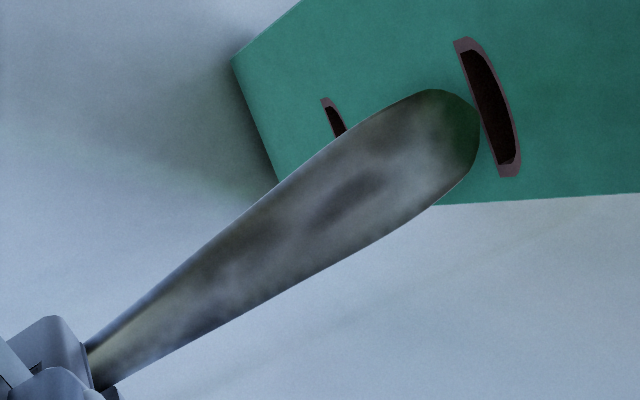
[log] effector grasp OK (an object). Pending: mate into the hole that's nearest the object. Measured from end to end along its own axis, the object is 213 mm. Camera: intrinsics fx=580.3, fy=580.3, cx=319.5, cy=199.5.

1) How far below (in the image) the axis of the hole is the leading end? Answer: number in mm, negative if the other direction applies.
0
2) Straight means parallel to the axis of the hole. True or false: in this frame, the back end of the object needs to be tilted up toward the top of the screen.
True
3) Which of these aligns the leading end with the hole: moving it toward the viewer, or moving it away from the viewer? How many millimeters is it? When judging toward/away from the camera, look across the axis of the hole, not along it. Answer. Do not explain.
0 mm
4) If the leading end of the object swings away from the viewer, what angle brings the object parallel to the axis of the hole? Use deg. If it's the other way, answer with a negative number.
+8
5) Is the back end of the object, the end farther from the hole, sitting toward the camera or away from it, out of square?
Away from it
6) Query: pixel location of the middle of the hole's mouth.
[492, 107]
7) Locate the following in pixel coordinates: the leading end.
[475, 113]
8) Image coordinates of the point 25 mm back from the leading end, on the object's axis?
[380, 176]
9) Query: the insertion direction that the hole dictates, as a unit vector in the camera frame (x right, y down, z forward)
[0.81, -0.39, 0.44]
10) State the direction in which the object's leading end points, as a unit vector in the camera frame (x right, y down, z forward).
[0.80, -0.52, 0.30]
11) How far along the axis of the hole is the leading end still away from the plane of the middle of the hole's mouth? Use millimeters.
5 mm
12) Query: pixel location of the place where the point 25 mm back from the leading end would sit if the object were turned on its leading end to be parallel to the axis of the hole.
[381, 157]
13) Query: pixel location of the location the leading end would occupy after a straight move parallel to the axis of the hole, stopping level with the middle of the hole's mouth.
[492, 105]
